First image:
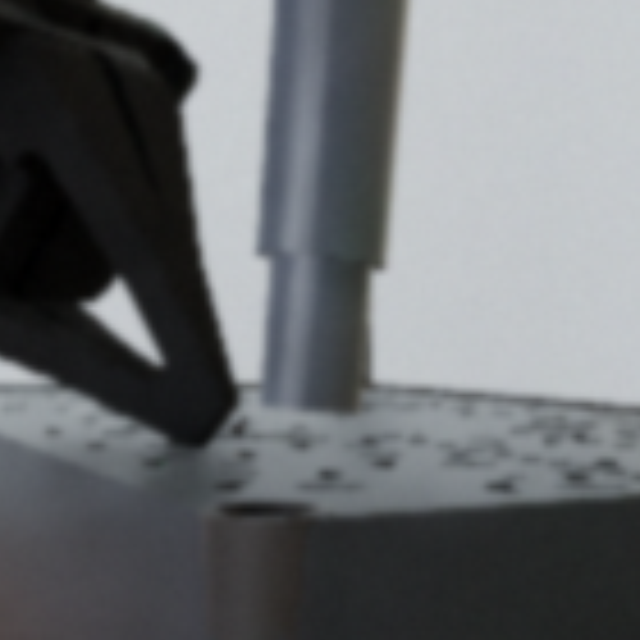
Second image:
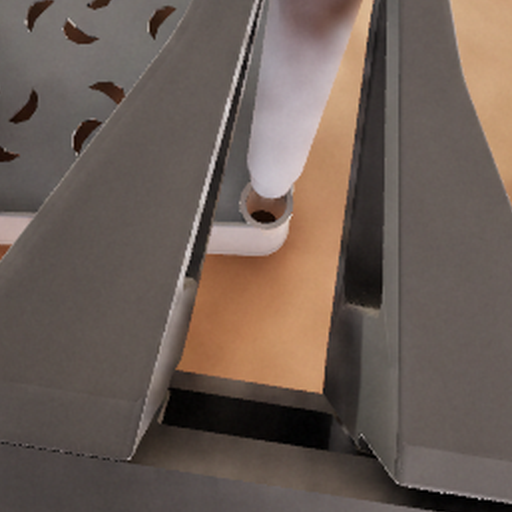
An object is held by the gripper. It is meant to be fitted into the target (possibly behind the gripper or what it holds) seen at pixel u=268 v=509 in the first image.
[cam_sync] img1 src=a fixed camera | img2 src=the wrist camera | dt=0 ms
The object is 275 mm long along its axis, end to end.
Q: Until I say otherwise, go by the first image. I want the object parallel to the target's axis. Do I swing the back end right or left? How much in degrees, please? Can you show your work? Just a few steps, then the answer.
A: Lower end at (309, 409)
30 mm back along its center line: (329, 160)
If it were straight, that would be at (308, 158)
The difference has a component of 21.2 px right
At about 8.35 px/mm, that's 21.2 / 8.35 = 2.5 mm
Its back end leans asin(2.5 / 30) = 5° that way, so its lower end points left
So: left, 5 deg
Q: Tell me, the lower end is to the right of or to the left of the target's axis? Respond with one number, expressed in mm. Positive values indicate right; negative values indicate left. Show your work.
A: Lower end at (309, 409), target at (268, 509)
Gap along the axis ≈ 12.4 mm
Pushed straight in, it lands at (310, 507)
Its miss has a component of 42.3 px right
Scale that way ≈ 8.02 px/mm
Offset = 42.3 / 8.02 = 5.3 mm
So: 5.3
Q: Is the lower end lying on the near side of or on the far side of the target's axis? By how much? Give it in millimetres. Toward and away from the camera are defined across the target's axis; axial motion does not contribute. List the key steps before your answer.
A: Lower end at (309, 409), target at (268, 509)
Gap along the axis ≈ 12.4 mm
Pushed straight in, it lands at (310, 507)
Its miss has a component of 1.7 px to the far side
Scale that way ≈ 1.15 px/mm
Offset = 1.7 / 1.15 = 1.5 mm
So: far side, 1.5 mm
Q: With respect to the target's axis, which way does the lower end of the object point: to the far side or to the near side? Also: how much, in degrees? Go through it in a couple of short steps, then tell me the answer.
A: If it were straight, the object would be seen about 87° from end-on
It's seen about 87° from end-on
Its back end leans 87 - 87 = 0°
So: 0 deg
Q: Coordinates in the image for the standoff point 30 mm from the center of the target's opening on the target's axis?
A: (265, 262)
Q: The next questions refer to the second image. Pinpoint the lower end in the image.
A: (271, 177)
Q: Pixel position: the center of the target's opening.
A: (266, 202)
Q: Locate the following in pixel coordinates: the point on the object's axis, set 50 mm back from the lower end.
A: (284, 122)
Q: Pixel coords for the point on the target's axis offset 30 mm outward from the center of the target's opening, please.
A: (270, 184)
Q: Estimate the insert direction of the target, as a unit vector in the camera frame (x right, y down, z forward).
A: [-0.08, 0.32, 0.94]
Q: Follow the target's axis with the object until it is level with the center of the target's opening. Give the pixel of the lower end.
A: (269, 185)
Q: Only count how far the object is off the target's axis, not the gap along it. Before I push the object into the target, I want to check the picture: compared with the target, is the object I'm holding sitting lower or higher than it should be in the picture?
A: higher
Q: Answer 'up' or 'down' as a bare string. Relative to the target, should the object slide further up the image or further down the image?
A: down
